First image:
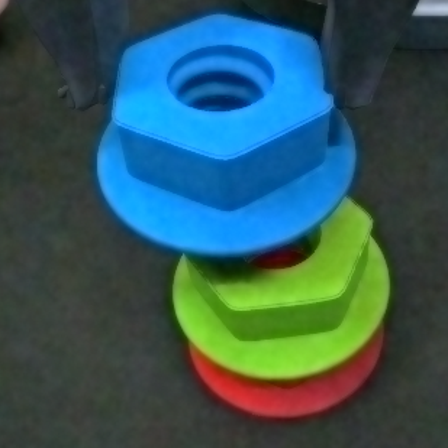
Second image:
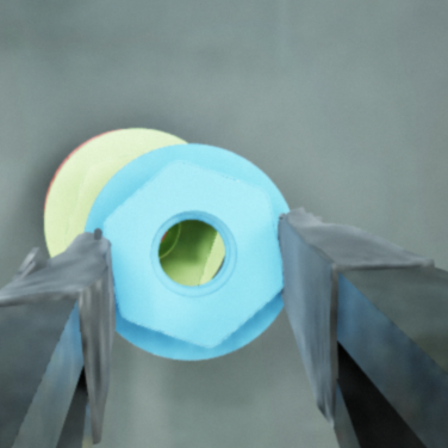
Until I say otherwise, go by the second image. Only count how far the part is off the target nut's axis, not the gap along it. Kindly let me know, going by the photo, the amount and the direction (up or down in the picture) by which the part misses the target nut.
Down, 3.6 mm
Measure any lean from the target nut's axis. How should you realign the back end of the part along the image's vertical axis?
Tilt it down
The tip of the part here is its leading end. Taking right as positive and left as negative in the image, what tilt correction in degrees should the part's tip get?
-5°
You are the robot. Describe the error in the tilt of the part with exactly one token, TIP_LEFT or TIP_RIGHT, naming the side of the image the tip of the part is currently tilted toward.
TIP_RIGHT
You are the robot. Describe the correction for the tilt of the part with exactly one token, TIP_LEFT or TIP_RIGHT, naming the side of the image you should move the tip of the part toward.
TIP_LEFT
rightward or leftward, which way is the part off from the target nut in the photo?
rightward
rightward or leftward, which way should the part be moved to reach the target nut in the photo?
leftward
